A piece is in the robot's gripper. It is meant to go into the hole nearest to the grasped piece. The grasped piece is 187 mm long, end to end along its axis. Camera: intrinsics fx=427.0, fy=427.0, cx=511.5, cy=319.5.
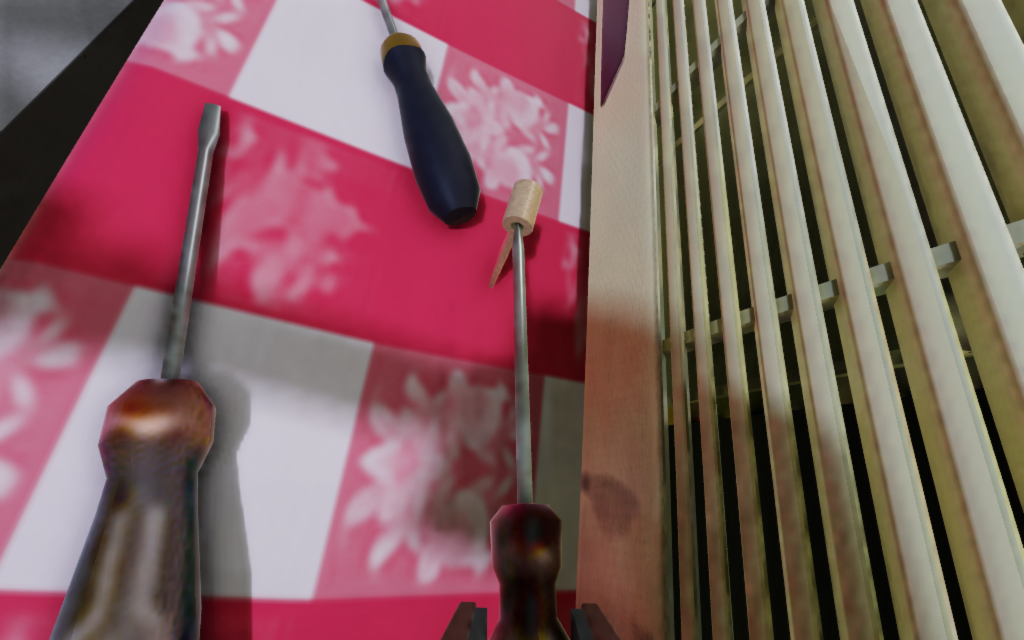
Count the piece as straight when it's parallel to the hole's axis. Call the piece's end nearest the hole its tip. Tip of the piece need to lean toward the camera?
Yes

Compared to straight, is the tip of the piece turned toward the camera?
No

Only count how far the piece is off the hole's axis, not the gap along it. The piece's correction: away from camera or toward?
Away from the camera.

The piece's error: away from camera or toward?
Toward the camera.

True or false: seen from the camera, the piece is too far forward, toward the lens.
True

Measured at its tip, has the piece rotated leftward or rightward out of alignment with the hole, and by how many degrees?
Leftward, 14.3°

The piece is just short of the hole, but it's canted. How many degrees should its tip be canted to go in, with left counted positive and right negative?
-14.3°

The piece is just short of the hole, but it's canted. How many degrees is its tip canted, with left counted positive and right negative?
+14.3°
